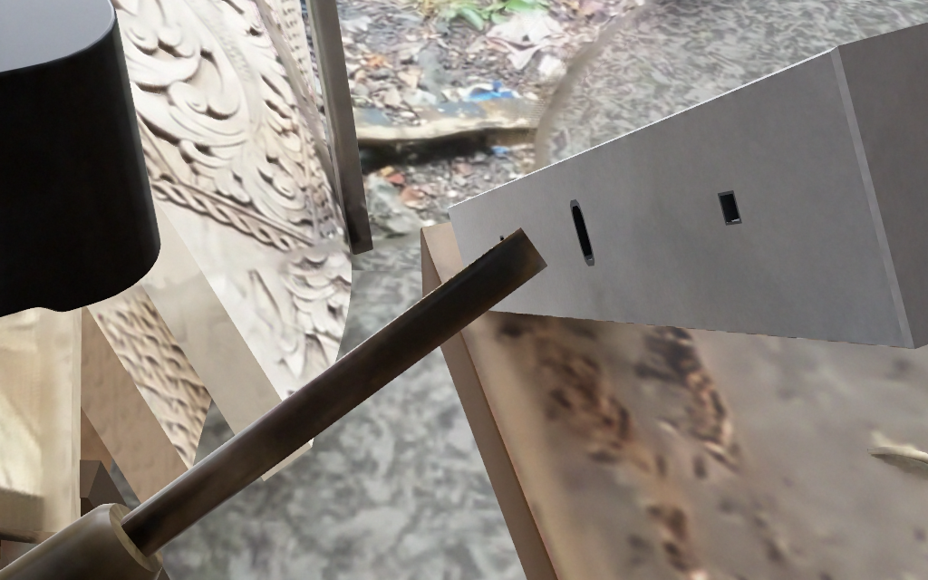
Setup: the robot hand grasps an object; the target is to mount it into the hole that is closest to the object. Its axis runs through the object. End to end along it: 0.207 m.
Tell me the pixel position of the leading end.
[534, 246]
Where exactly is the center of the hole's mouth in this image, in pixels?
[582, 233]
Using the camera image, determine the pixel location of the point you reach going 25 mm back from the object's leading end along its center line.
[425, 325]
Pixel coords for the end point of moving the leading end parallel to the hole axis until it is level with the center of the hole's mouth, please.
[582, 232]
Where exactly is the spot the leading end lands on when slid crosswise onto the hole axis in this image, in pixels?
[534, 246]
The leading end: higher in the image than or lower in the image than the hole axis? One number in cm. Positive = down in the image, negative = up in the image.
0.0
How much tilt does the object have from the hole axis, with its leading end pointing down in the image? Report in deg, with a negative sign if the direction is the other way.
-20
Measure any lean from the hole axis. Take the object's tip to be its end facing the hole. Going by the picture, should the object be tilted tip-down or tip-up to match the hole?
tip-down
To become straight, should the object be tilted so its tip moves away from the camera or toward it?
It should be tilted so its tip moves away from the camera.
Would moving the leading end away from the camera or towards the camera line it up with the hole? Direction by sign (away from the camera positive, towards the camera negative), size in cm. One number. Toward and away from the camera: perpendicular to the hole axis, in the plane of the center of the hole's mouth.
0.0
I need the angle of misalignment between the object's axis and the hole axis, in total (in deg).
22
